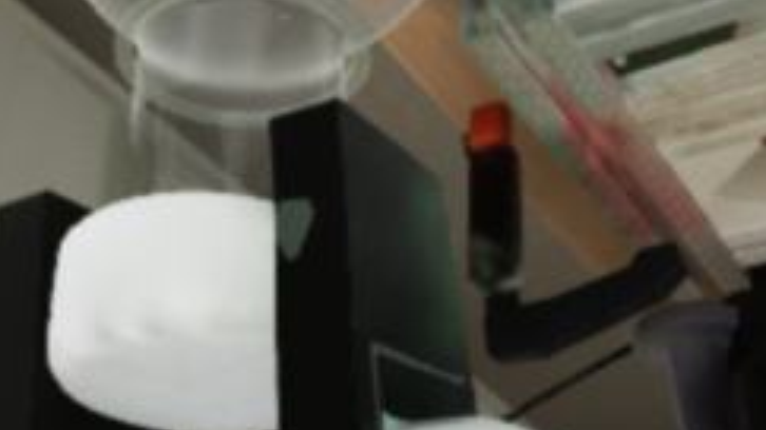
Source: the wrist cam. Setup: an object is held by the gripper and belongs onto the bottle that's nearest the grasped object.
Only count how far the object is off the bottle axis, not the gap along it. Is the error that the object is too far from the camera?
No
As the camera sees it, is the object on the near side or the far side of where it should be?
the near side
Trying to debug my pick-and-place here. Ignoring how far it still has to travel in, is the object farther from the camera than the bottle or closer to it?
Closer
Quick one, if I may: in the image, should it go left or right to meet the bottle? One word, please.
right
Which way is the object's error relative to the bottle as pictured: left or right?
Left
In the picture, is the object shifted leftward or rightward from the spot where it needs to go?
It's shifted leftward.
